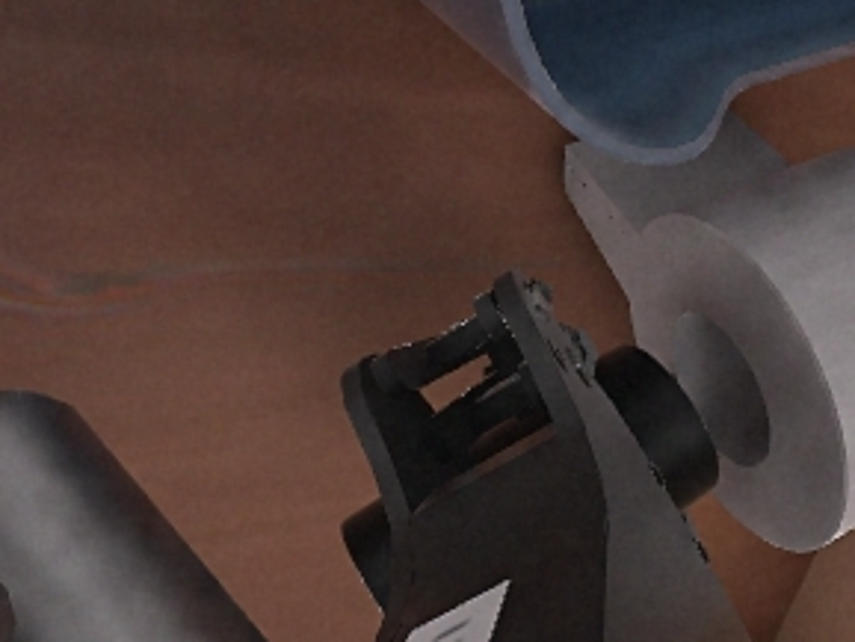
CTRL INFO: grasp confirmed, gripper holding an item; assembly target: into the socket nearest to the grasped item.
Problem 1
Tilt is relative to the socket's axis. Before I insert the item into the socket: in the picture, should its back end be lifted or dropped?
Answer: Lifted
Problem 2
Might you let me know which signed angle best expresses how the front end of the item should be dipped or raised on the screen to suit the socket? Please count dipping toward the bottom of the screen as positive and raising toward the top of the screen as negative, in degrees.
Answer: +7°
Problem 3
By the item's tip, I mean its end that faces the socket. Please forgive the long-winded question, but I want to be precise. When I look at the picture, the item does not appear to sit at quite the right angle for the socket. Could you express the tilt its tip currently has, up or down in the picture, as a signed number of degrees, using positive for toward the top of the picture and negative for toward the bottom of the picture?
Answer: +7°
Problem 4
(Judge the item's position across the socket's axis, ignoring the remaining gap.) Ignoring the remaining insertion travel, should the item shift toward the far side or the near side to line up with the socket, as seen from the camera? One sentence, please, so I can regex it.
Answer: It should shift toward the far side.
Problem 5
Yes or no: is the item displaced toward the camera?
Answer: Yes
